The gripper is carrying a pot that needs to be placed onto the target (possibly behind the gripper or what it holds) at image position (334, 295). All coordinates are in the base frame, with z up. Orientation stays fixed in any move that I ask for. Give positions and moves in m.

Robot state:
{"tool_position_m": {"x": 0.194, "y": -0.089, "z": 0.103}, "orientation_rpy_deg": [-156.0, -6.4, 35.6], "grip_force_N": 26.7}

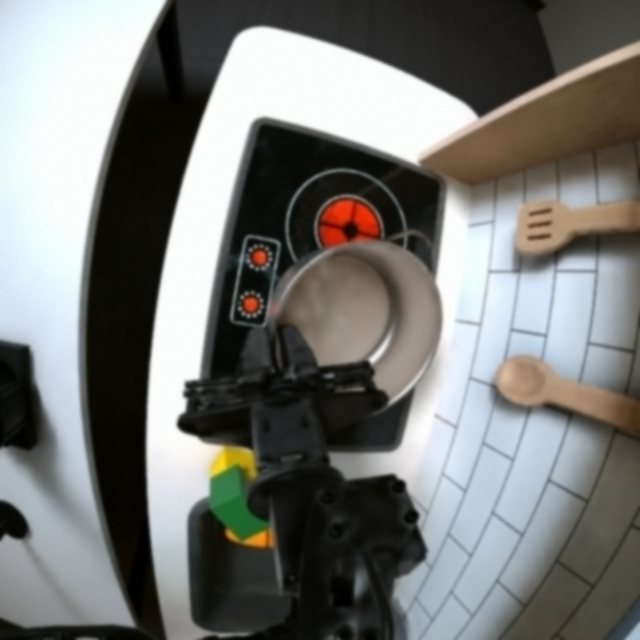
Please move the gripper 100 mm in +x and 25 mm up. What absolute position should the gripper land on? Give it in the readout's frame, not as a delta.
{"x": 0.294, "y": -0.089, "z": 0.128}
